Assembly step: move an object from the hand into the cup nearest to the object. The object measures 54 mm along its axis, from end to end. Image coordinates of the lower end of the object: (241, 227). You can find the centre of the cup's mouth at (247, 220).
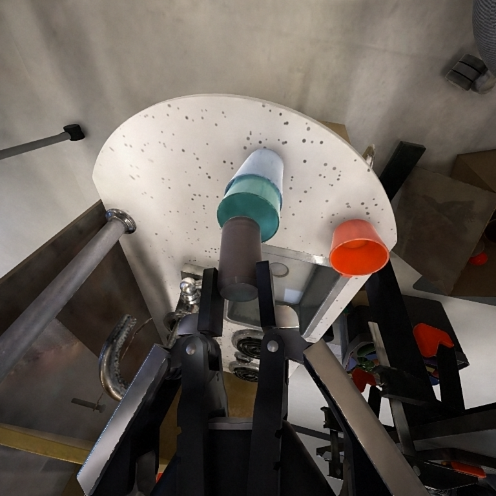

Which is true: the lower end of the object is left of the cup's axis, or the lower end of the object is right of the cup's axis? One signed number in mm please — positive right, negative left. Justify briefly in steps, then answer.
Leading end at (241, 227), cup at (247, 220)
Gap along the axis ≈ 7.9 mm
Pushed straight in, it lands at (243, 220)
Its miss has a component of 3.3 px left
Scale that way ≈ 1.33 px/mm
Offset = 3.3 / 1.33 = 2.5 mm
Answer: -2.5
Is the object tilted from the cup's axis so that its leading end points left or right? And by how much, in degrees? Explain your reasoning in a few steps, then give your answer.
Leading end at (241, 227)
50 mm back along its center line: (240, 287)
If it were straight, that would be at (222, 281)
The difference has a component of 18.9 px right
At about 1.7 px/mm, that's 18.9 / 1.7 = 11.1 mm
Its rear end leans asin(11.1 / 50) = 13° that way, so its leading end points left
Answer: 13° left
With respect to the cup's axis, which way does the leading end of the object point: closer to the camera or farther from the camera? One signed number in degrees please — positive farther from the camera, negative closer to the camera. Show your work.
If it were straight, the object would be seen about 42° from end-on
It's seen about 46° from end-on
Its rear end leans 46 - 42 = 4° farther from the camera, so its leading end points closer to the camera
Answer: -4
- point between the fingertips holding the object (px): (239, 271)
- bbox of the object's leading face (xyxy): [224, 214, 258, 238]
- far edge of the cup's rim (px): (240, 240)
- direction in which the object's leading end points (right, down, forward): [0.00, -0.78, 0.63]
